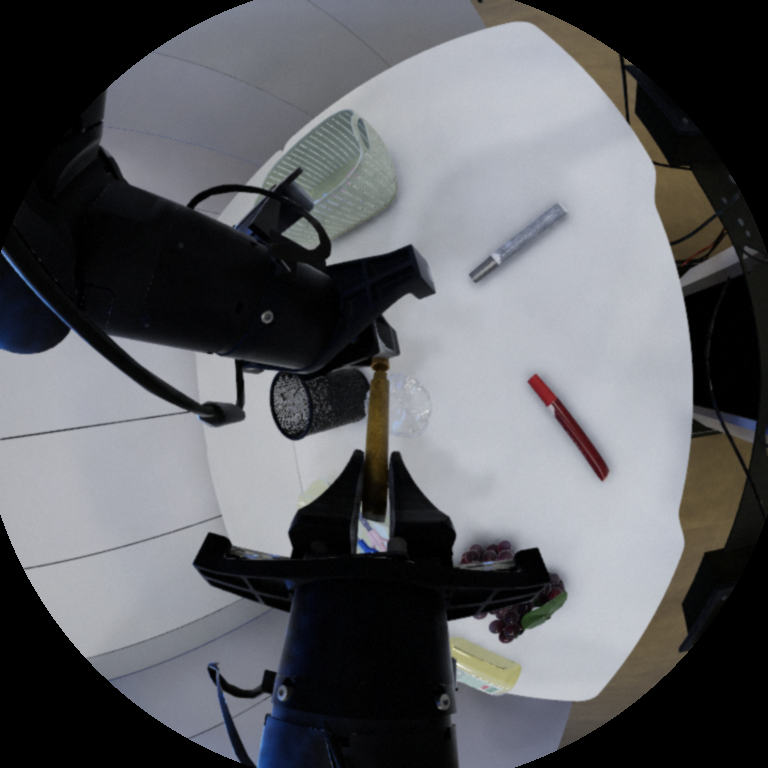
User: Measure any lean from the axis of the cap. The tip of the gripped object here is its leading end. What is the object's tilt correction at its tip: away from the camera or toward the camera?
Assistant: The tip needs 10° toward the camera.
